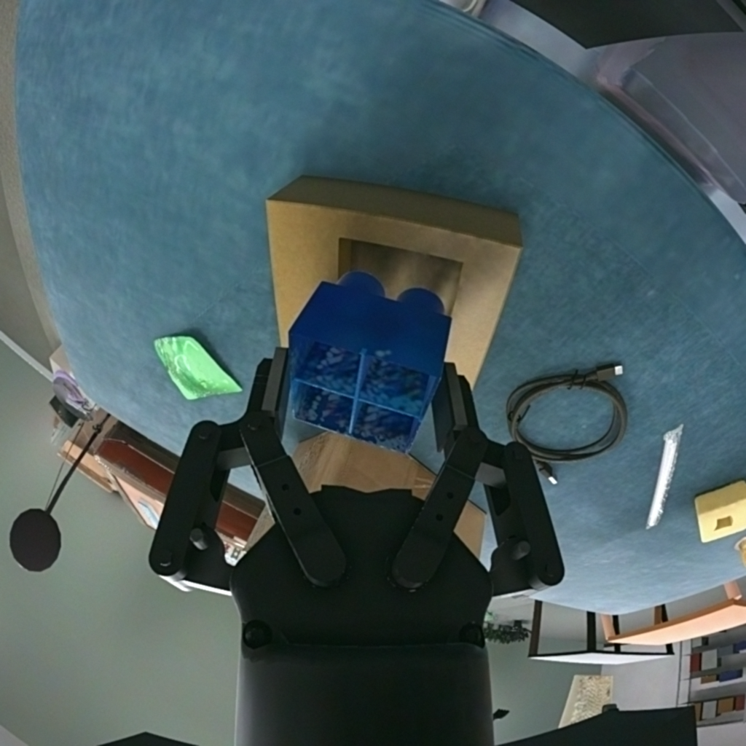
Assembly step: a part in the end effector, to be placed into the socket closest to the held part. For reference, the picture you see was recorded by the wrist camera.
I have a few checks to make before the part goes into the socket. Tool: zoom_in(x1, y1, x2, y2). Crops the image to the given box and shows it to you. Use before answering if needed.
zoom_in(280, 150, 570, 440)
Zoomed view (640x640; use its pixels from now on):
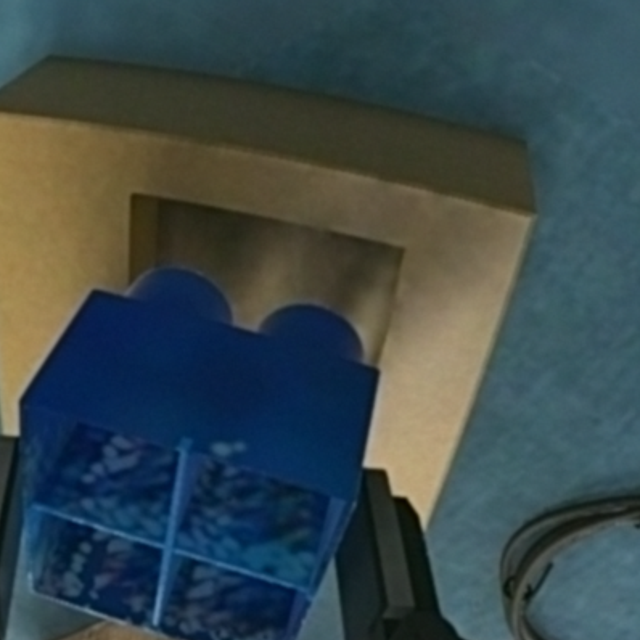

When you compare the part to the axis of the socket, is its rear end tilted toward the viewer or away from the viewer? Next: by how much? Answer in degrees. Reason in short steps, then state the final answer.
Leading end at (235, 375)
50 mm back along its center line: (178, 522)
If it were straight, that would be at (177, 518)
The difference has a component of 3.2 px away from the viewer
At about 3.04 px/mm, that's 3.2 / 3.04 = 1.1 mm
Its rear end leans asin(1.1 / 50) = 1° that way, so its leading end points toward the viewer
=> Away, 1°

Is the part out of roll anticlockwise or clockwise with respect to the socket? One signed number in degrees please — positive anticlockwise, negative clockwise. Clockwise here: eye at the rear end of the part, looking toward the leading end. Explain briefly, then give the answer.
Across its leading end, its midline runs from (127, 345) to (345, 408)
Matched to the socket, that would run from (127, 351) to (347, 402)
So it's rolled about 4° clockwise
=> -4

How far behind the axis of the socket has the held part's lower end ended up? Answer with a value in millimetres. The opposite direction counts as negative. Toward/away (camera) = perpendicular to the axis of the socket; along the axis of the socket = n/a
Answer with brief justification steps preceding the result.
Leading end at (235, 375), socket at (251, 332)
Gap along the axis ≈ 10.5 mm
Pushed straight in, it lands at (245, 352)
Its miss has a component of 20.6 px away from the viewer
Scale that way ≈ 3.07 px/mm
Offset = 20.6 / 3.07 = 6.7 mm
=> +6.7

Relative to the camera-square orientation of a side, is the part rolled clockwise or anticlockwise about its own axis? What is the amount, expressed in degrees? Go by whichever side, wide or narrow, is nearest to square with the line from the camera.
Anticlockwise, 7°

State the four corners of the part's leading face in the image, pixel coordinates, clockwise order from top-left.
(136, 251), (376, 318), (319, 483), (120, 424)

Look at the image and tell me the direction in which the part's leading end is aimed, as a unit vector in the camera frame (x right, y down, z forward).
[0.27, -0.71, 0.65]

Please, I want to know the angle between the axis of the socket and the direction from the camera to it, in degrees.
37°

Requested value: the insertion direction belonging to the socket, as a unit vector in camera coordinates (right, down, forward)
[0.27, -0.69, 0.67]
